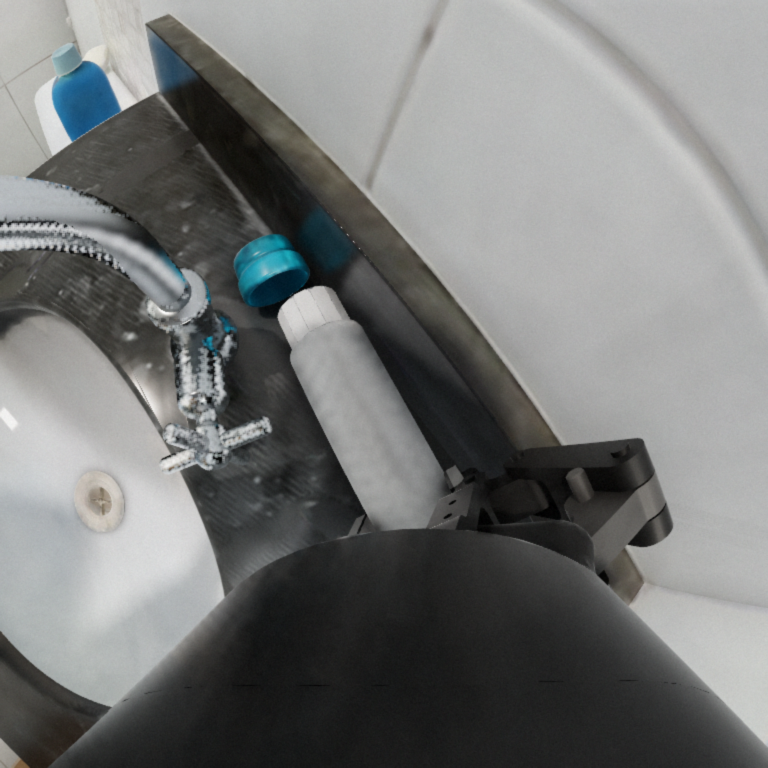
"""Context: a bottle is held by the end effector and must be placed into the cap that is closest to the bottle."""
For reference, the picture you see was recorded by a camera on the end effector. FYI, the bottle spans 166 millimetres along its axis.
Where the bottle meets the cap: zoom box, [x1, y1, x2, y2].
[150, 190, 470, 510]
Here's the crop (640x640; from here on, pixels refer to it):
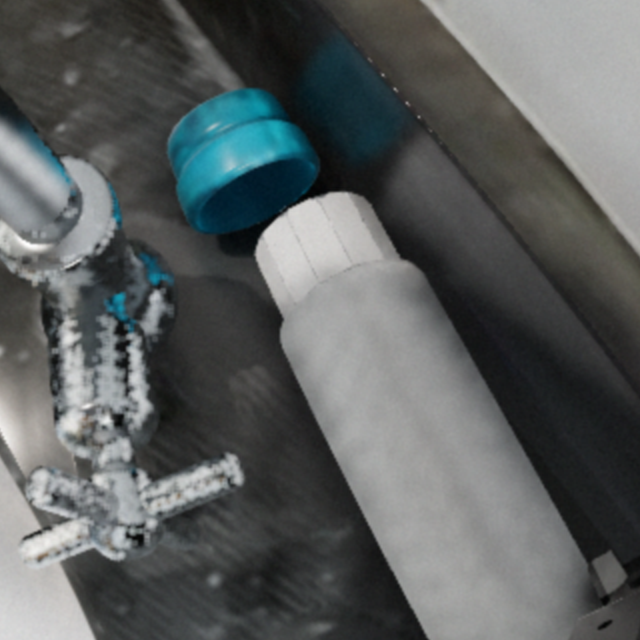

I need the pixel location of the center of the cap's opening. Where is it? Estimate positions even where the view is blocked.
[256, 196]

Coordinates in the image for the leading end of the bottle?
[313, 233]

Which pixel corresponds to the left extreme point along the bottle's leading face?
[257, 262]

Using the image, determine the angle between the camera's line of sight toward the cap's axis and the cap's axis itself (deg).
66.9°

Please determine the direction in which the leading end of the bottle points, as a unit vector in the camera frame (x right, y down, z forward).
[-0.47, -0.85, 0.25]

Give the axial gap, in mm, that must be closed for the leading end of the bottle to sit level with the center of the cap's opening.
17.0 mm

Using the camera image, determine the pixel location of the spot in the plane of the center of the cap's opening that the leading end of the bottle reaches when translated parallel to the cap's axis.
[286, 181]

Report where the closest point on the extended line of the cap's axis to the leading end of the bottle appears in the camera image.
[282, 249]

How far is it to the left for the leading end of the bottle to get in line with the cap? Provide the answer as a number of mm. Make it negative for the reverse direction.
9.2

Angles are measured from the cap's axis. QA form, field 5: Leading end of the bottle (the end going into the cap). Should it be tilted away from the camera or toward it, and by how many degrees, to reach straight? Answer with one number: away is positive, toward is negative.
-11.5°

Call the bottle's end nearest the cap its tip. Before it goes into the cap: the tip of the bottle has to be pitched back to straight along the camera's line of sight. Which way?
Toward the lens
